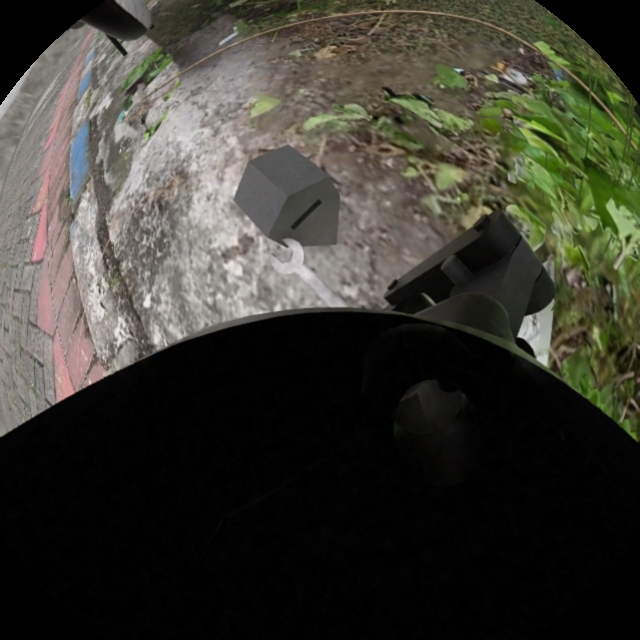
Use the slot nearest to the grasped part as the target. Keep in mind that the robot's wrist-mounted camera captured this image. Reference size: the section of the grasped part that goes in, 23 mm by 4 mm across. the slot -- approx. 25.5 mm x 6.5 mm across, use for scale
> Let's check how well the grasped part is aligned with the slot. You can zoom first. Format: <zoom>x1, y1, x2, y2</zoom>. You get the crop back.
<zoom>190, 190, 340, 340</zoom>
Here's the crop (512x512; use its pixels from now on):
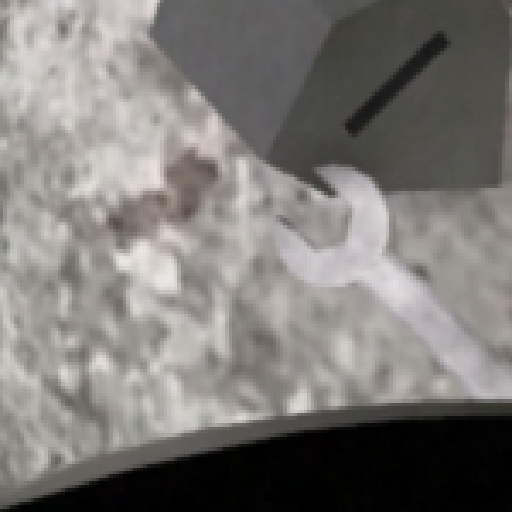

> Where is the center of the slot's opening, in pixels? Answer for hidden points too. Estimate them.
(396, 83)

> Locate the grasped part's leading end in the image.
(297, 192)

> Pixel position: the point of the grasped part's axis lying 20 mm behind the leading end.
(371, 263)

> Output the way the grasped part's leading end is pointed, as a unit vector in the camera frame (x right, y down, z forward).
[-0.70, -0.70, 0.12]

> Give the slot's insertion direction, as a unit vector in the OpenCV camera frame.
[-0.64, -0.75, 0.17]

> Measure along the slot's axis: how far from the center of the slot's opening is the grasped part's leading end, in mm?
1.1 mm

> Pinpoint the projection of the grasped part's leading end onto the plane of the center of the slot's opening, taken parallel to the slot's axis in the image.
(294, 188)

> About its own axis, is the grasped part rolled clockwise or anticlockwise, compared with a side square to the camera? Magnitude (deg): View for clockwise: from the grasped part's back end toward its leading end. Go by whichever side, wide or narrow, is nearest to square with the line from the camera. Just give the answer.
11.7 degrees anticlockwise

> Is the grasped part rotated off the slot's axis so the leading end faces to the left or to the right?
left

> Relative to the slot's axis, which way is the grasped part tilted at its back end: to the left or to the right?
right

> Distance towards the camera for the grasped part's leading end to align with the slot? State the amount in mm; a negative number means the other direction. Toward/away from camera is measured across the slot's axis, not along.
2.8

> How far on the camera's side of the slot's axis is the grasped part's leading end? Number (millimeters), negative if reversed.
-2.8

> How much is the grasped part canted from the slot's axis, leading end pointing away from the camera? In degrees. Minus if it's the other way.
-3.5

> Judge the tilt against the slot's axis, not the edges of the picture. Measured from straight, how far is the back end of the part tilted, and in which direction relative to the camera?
3.5°, away from the camera
